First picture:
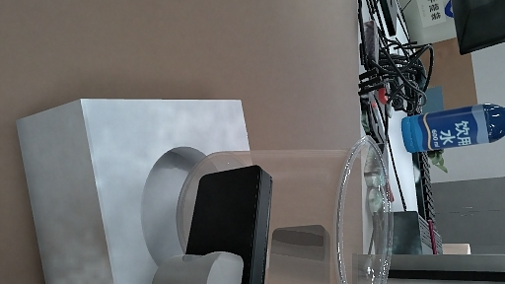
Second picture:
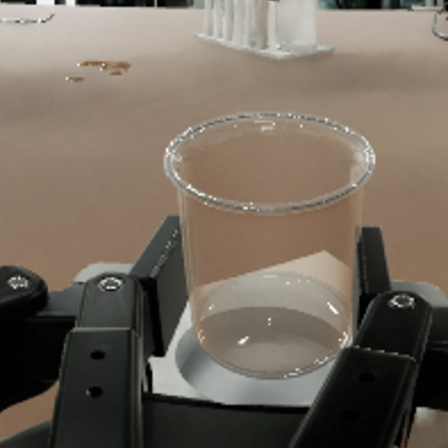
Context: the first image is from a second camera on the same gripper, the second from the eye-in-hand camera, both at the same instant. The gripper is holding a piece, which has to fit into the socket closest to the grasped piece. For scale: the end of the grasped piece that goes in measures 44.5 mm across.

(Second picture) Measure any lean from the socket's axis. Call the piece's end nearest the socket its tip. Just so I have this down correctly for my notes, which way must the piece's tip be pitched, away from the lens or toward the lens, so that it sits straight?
Toward
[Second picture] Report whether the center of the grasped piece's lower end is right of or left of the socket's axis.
right
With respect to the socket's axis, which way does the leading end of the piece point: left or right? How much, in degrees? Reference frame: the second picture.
1° right
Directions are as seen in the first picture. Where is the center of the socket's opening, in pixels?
(191, 211)
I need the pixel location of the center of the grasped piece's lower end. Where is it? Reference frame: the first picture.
(213, 211)
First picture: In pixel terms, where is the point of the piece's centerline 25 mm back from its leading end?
(271, 216)
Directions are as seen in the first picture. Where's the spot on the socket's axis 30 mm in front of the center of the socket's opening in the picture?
(259, 206)
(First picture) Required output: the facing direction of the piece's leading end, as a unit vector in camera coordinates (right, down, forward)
[-0.83, 0.03, 0.56]
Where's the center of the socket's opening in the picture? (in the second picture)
(262, 352)
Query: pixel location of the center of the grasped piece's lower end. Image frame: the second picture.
(273, 329)
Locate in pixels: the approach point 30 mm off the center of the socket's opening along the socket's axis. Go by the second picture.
(260, 267)
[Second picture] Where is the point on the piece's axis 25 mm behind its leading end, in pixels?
(271, 263)
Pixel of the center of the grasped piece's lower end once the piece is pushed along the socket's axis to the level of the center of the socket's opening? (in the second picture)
(273, 351)
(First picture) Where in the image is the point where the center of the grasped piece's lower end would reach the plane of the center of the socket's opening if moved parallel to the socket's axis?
(196, 212)
